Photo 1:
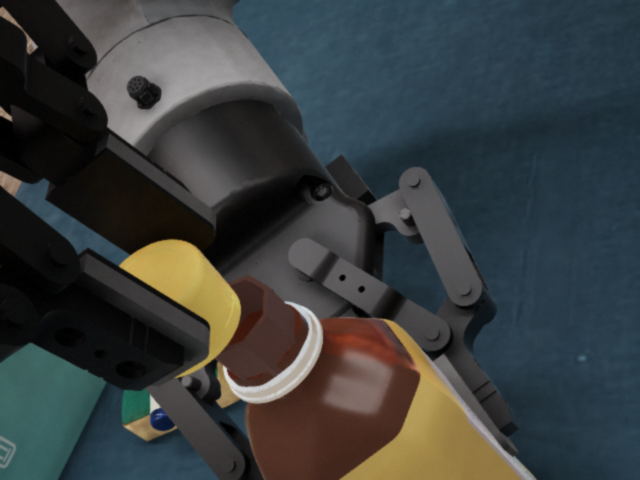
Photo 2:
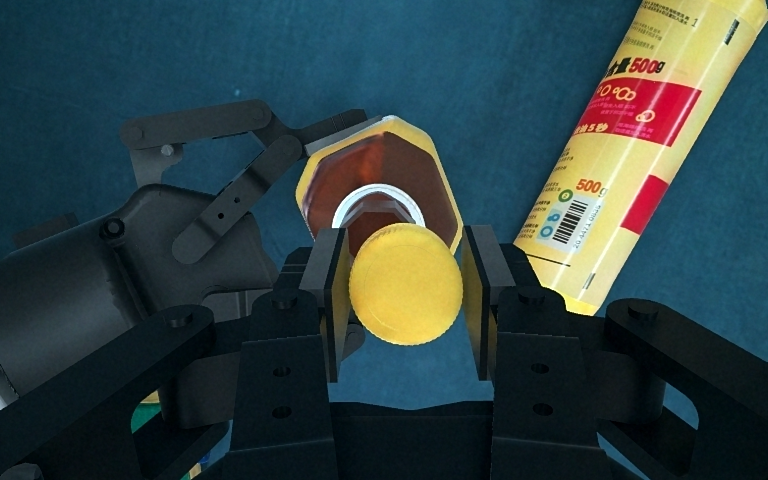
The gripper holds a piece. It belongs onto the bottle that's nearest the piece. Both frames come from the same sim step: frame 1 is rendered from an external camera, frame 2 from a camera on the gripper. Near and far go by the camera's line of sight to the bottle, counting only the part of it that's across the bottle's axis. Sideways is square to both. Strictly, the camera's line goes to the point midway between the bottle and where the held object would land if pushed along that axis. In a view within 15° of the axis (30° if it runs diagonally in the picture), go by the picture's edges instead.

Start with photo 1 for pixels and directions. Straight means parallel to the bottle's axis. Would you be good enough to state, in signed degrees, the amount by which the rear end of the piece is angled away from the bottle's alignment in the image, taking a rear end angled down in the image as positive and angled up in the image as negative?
-5°
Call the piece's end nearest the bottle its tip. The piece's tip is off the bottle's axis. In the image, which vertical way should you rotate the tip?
Up
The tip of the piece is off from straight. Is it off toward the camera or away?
away
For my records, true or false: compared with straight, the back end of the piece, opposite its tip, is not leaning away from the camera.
True
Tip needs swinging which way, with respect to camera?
Toward the camera.
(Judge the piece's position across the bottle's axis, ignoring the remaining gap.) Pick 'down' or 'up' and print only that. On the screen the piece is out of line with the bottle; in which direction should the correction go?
up
